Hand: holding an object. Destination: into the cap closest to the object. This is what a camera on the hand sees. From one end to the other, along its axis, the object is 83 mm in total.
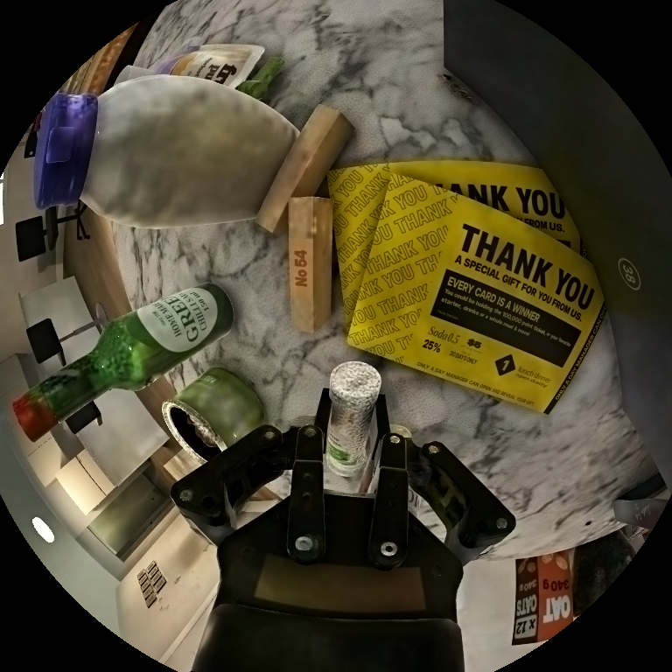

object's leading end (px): [344, 451]
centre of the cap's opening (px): [348, 451]
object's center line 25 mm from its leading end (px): [347, 434]
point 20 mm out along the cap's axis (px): [351, 435]
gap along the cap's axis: 3.0 mm
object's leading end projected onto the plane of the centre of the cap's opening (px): [344, 453]
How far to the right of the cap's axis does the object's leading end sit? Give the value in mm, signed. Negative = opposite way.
-2.7
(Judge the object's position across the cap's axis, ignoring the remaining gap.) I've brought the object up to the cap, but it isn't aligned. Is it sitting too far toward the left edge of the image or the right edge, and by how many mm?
The left edge, 2.7 mm
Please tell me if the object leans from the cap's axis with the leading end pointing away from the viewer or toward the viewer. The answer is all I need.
away
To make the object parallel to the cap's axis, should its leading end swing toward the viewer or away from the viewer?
toward
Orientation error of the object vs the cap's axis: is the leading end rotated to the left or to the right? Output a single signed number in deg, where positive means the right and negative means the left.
0
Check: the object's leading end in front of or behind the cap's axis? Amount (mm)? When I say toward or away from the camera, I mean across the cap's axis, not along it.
2.8 mm in front
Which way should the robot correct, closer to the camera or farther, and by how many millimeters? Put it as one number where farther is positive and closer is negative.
+2.8 mm
